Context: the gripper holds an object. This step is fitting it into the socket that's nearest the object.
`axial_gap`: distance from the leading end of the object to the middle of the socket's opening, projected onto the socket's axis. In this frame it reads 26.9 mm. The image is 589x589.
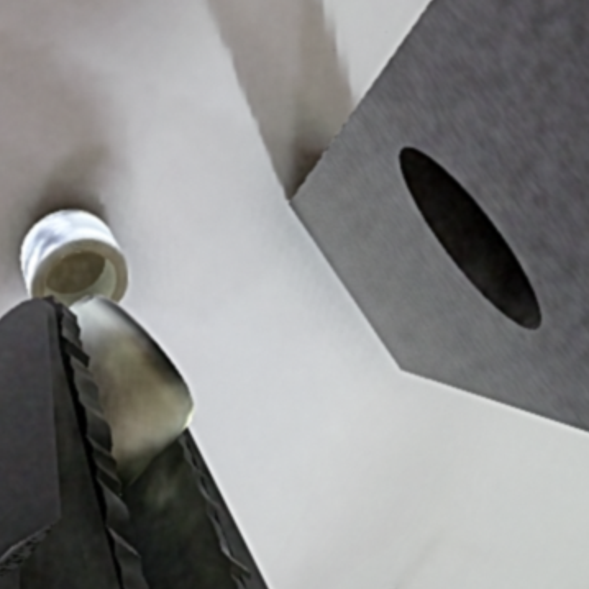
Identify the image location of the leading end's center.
(148, 346)
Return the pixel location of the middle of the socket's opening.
(465, 236)
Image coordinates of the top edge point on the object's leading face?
(97, 286)
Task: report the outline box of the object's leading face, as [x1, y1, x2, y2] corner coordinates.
[97, 285, 203, 409]
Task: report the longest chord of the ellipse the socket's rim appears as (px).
225 px
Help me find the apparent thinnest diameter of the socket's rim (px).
55 px
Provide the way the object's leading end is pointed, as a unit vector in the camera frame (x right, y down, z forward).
[0.73, -0.58, 0.36]
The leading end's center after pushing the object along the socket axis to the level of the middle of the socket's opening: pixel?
(390, 184)
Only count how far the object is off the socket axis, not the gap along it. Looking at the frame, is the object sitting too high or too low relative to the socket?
Too high
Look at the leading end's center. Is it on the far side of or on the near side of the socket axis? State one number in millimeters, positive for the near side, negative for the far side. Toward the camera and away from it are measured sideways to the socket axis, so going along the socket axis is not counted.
-11.2
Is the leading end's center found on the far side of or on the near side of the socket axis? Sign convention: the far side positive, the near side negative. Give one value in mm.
11.2
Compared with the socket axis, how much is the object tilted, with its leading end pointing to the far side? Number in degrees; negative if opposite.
12.9
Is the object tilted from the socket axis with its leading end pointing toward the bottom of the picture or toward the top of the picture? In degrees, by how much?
Up, 9.2°
